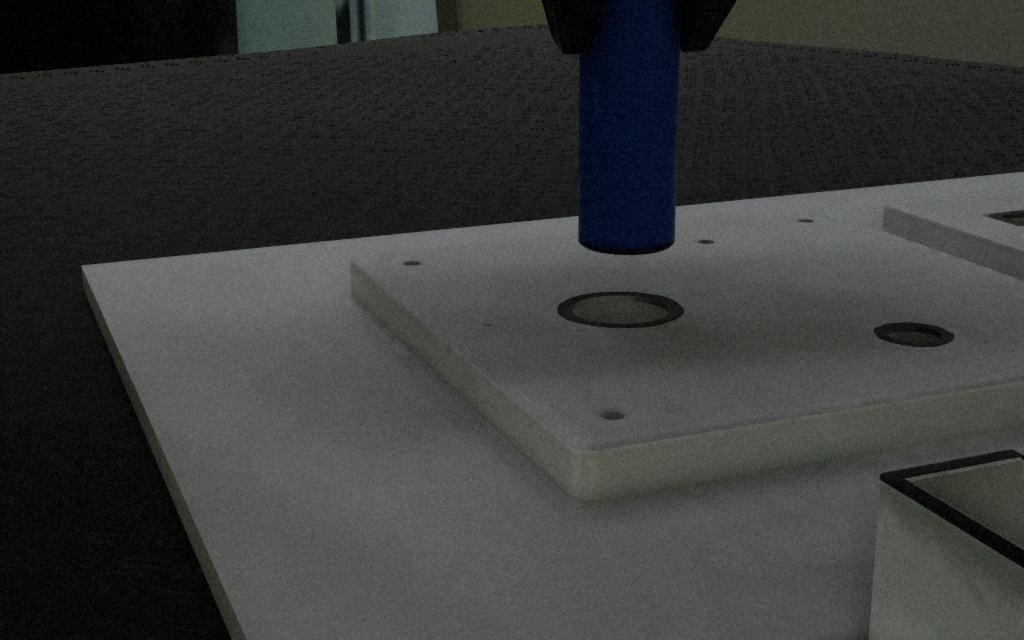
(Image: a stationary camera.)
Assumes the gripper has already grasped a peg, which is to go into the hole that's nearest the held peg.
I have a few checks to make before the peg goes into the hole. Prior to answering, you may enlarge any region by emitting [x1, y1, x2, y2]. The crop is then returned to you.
[440, 0, 940, 500]
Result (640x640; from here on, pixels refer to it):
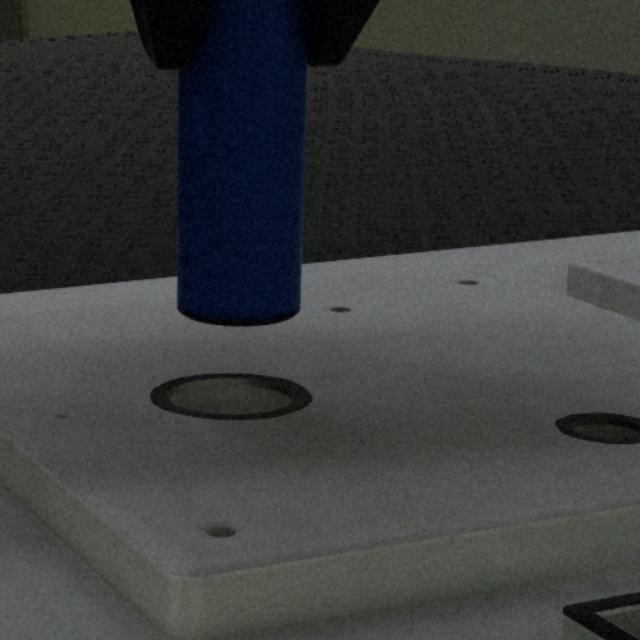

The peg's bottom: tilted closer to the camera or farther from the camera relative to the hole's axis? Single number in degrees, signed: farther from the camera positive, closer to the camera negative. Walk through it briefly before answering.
If it were straight, the peg would be seen about 76° from end-on
It's seen about 75° from end-on
Its back end leans 76 - 75 = 1° closer to the camera, so its bottom points farther from the camera
So: 1

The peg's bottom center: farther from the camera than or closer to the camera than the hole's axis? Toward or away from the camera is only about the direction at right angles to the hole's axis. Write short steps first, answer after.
Bottom at (238, 311), hole at (230, 395)
Gap along the axis ≈ 12.6 mm
Pushed straight in, it lands at (237, 402)
Its miss has a component of 6.4 px closer to the camera
Scale that way ≈ 2.14 px/mm
Offset = 6.4 / 2.14 = 3.0 mm
So: Closer

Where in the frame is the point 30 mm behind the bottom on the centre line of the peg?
(242, 82)

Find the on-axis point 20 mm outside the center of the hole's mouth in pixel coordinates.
(232, 251)

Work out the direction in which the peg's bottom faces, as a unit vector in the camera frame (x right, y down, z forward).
[0.01, 0.95, 0.31]

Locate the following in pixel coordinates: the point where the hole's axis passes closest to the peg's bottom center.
(232, 305)
